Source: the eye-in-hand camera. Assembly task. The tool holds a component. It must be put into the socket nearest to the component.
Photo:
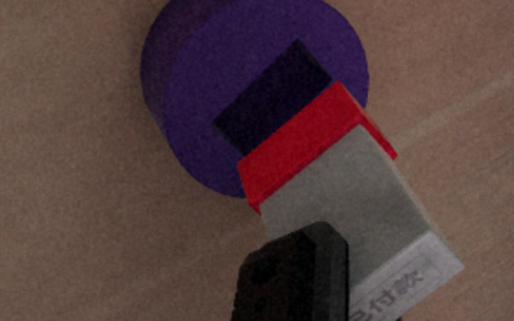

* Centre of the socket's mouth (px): [272, 101]
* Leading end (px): [305, 141]
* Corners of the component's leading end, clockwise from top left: [235, 163], [337, 78], [373, 120], [275, 199]
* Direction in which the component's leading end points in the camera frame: [-0.22, -0.47, 0.85]
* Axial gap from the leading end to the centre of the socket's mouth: 34.9 mm
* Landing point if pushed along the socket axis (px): [262, 100]
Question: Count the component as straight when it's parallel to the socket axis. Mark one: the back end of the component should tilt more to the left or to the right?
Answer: right
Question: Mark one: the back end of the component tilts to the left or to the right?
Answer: left
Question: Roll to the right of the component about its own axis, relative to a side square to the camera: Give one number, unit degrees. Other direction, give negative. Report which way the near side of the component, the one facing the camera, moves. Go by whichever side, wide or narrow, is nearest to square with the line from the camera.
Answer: -16
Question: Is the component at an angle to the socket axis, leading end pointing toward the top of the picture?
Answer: Yes
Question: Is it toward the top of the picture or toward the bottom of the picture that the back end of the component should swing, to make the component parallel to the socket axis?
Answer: Up
